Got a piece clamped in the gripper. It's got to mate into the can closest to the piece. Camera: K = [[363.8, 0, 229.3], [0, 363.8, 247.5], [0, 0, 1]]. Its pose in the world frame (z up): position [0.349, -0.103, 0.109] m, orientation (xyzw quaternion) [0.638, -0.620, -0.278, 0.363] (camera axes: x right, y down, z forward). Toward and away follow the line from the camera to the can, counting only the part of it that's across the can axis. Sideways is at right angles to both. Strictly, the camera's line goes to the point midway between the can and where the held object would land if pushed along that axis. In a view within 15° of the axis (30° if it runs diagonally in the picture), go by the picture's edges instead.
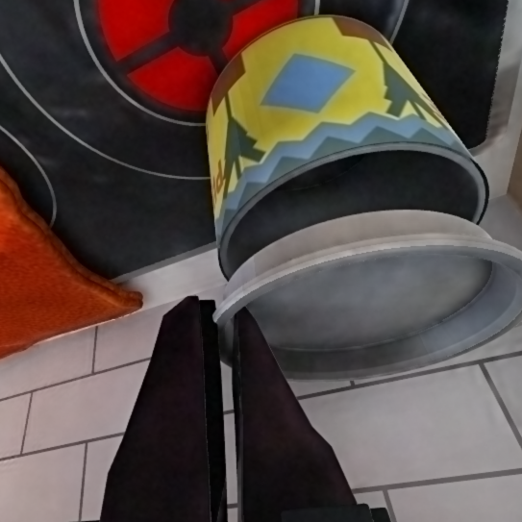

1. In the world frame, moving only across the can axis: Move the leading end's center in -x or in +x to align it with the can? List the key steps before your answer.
Move right ≈ 2.6 mm, along [0.47, -0.88, 0.00]
Move away from the camera ≈ 0.0 mm, along [-0.88, -0.47, 0.00]
x: 2.6 × 0.47 + 0.0 × -0.88 = 1.2 mm
=> +x
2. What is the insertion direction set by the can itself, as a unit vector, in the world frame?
[0.00, 0.00, -1.00]
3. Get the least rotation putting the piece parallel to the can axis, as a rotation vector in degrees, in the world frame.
[3, 0, 0]
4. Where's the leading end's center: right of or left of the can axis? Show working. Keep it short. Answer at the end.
Leading end at (350, 295), can at (346, 247)
Gap along the axis ≈ 12.7 mm
Pushed straight in, it lands at (335, 250)
Its miss has a component of 11.1 px left
Scale that way ≈ 4.22 px/mm
Offset = 11.1 / 4.22 = 2.6 mm
=> left
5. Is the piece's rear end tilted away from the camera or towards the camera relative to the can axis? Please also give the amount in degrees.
towards, 2 degrees
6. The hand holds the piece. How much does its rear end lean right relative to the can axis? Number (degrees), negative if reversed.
-2
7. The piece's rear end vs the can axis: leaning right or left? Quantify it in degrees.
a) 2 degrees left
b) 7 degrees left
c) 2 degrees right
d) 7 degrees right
a
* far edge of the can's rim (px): (361, 295)
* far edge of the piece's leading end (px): (366, 339)
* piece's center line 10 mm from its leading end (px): (361, 337)
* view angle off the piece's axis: 63 degrees
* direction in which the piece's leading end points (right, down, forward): [-0.04, -0.80, 0.59]
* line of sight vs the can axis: 58 degrees
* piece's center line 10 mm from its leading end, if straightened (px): (363, 337)
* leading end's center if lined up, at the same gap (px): (361, 292)
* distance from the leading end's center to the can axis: 2.6 mm
